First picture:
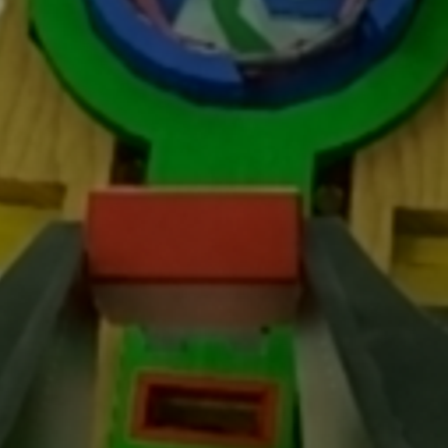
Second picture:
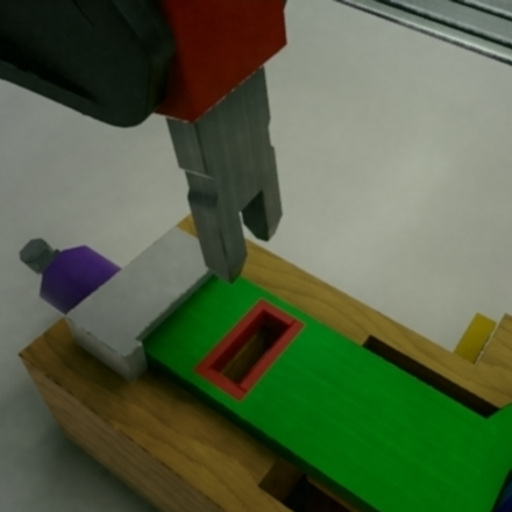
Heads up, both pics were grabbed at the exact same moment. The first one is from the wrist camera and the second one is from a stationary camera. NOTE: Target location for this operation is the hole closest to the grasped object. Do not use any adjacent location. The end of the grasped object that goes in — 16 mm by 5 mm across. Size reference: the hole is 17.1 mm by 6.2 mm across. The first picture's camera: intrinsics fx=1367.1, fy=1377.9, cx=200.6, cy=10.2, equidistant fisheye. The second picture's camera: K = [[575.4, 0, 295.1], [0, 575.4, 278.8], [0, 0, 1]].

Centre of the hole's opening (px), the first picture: (204, 410)
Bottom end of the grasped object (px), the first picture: (208, 341)
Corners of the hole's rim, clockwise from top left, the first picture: (150, 386), (263, 395), (259, 435), (145, 425)
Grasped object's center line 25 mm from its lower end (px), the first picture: (202, 298)
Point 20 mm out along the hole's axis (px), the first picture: (199, 367)
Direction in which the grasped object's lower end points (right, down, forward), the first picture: [0.03, 0.43, 0.90]
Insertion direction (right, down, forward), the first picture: [0.04, 0.57, 0.82]
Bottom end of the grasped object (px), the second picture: (248, 256)
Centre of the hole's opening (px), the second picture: (251, 346)
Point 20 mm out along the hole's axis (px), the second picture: (251, 284)
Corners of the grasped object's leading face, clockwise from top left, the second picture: (262, 227), (279, 233), (233, 288), (215, 281)
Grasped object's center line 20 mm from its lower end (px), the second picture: (229, 154)
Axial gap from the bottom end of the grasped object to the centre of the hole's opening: 29.2 mm
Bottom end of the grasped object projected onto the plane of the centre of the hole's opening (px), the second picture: (248, 352)
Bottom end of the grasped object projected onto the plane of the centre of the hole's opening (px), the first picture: (215, 408)
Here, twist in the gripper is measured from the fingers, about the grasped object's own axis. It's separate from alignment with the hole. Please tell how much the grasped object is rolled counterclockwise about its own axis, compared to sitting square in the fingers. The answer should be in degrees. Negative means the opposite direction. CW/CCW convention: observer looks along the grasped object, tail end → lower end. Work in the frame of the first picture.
-1
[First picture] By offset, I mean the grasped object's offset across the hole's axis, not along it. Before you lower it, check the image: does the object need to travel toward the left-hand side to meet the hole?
Yes
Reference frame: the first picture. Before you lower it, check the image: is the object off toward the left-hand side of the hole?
No
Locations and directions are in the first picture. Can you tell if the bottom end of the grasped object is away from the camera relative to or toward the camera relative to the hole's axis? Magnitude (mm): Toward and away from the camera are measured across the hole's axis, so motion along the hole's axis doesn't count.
0.2 mm away
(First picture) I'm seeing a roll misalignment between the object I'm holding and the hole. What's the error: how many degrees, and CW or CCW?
5° CCW
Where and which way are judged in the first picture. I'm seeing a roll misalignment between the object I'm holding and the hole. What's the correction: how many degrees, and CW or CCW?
5° CW
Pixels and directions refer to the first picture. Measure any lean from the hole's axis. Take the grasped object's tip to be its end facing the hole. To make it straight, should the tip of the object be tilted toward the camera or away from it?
The tip should be tilted 9° toward the camera.
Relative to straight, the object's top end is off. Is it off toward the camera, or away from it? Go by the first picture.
toward
